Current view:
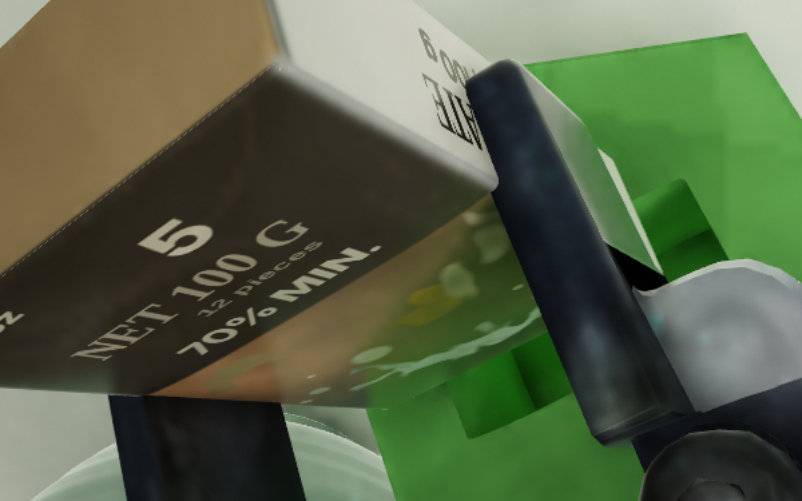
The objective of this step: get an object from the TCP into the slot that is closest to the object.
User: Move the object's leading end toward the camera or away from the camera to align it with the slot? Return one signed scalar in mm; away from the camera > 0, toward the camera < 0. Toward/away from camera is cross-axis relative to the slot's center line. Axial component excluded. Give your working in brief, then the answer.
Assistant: Leading end at (493, 288), slot at (570, 313)
Gap along the axis ≈ 12.3 mm
Pushed straight in, it lands at (529, 299)
Its miss has a component of 42.7 px away from the camera
Scale that way ≈ 5.61 px/mm
Offset = 42.7 / 5.61 = 7.6 mm
Answer: -7.6
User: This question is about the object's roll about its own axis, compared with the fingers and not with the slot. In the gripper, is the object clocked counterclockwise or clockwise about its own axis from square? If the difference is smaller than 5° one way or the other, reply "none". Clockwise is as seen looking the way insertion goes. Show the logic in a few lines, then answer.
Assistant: Across its leading end, its midline runs from (472, 230) to (515, 350)
Square in the fingers, that would run from (471, 231) to (516, 349)
So it's rolled about 2° clockwise
Answer: none
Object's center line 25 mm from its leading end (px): (397, 257)
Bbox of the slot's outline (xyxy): [424, 169, 751, 445]
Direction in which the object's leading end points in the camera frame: [0.52, 0.16, 0.84]
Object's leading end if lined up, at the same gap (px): (535, 304)
